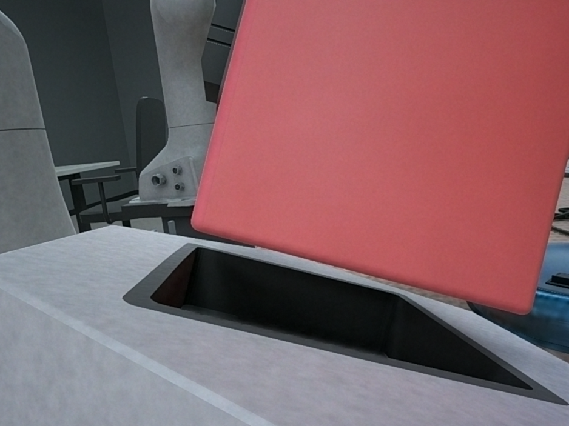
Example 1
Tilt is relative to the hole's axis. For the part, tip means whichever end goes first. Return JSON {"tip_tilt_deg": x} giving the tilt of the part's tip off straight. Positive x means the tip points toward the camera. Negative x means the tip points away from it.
{"tip_tilt_deg": 6}

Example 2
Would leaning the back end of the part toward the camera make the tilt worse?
No
